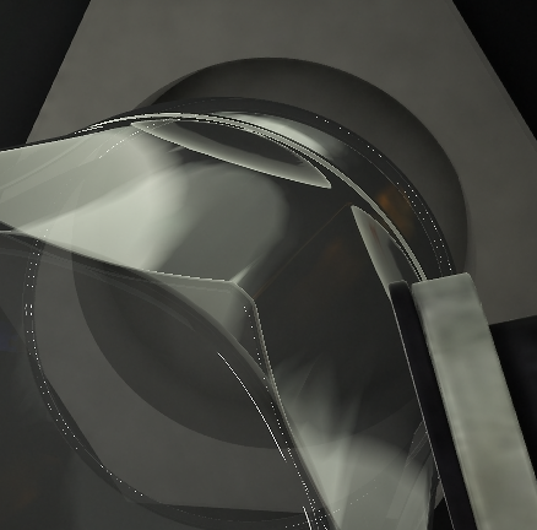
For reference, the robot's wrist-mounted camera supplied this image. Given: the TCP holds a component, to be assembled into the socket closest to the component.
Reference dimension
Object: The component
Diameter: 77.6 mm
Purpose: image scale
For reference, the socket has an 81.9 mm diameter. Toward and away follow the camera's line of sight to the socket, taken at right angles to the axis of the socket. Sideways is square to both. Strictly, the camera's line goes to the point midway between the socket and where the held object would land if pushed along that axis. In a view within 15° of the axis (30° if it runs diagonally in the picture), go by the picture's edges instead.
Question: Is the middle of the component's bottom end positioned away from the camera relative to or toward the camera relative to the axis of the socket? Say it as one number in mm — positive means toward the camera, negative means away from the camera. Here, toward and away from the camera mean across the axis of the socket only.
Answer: -3.9
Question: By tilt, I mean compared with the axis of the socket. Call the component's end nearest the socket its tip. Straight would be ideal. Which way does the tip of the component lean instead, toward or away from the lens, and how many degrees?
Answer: Away from the lens, 6°
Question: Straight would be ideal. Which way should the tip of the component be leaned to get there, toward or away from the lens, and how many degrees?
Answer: Toward the lens, 6°
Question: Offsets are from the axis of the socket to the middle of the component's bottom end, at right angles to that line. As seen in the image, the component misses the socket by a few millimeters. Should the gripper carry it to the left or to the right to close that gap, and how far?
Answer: To the right, 0.9 mm
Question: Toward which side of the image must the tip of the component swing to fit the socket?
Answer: Left
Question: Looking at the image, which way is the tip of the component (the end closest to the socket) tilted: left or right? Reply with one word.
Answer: right
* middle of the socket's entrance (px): (263, 261)
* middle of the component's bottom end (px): (230, 320)
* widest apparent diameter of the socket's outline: 406 px
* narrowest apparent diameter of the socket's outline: 388 px
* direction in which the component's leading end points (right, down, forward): [0.28, -0.12, 0.95]
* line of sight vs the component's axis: 13°
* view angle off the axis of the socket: 15°
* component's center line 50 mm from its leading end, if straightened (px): (176, 429)
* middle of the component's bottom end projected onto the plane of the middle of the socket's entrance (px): (251, 276)
